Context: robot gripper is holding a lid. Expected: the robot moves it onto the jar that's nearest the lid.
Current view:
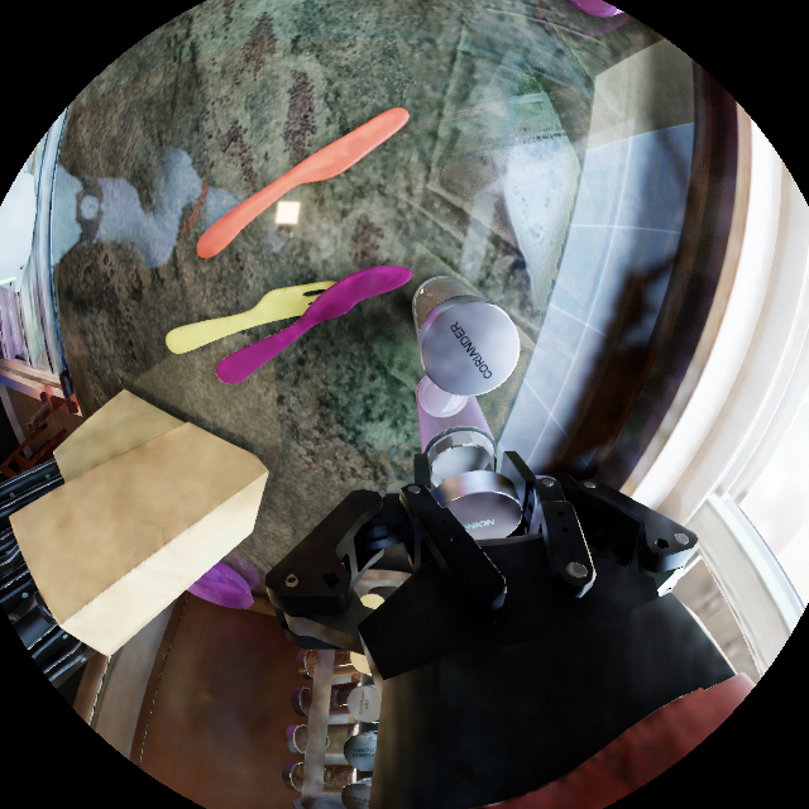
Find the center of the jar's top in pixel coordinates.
(463, 470)

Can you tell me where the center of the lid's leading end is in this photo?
(472, 503)

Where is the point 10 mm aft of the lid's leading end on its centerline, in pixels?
(475, 519)

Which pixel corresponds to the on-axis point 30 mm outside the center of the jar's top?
(473, 512)

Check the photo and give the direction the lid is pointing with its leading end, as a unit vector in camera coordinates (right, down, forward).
[0.00, -0.51, 0.86]

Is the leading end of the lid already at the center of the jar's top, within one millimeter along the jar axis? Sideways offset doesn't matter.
no

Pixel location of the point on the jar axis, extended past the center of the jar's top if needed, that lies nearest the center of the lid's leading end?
(472, 506)

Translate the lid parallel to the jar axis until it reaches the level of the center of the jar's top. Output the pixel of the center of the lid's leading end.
(463, 467)

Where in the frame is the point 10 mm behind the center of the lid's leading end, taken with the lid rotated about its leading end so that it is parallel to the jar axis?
(475, 519)
